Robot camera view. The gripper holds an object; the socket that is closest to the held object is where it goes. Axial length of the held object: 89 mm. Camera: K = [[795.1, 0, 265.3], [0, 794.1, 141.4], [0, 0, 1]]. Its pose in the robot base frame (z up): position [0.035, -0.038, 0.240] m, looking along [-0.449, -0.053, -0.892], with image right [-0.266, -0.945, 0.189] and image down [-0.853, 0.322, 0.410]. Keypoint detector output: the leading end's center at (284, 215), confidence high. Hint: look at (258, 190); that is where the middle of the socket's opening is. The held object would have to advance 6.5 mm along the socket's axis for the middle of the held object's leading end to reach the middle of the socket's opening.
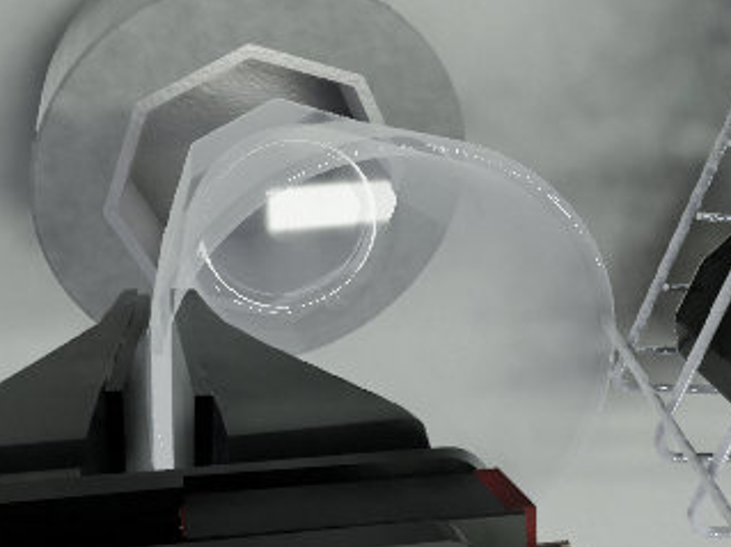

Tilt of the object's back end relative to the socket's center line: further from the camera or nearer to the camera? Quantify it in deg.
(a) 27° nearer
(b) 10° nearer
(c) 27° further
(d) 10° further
b
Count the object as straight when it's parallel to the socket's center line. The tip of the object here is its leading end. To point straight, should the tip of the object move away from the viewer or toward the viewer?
toward
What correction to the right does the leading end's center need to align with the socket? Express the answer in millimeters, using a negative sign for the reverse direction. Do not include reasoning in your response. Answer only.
-4.2
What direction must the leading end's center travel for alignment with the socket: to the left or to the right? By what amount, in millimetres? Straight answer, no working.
Left, 4.2 mm
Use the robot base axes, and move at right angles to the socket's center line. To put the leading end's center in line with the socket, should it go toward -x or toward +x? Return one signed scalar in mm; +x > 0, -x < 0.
6.3
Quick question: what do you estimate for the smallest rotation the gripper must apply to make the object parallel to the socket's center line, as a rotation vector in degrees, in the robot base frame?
[-3, -11, 0]
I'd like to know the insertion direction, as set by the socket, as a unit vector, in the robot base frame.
[0.00, 0.00, -1.00]
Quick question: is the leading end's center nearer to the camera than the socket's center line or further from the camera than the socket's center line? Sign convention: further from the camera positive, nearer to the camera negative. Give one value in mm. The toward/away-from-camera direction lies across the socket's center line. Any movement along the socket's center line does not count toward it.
6.6
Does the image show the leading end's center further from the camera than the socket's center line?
Yes
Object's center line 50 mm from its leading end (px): (332, 288)
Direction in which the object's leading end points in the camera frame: [-0.18, -0.23, 0.96]
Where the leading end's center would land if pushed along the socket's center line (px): (279, 203)
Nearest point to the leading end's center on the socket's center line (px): (262, 201)
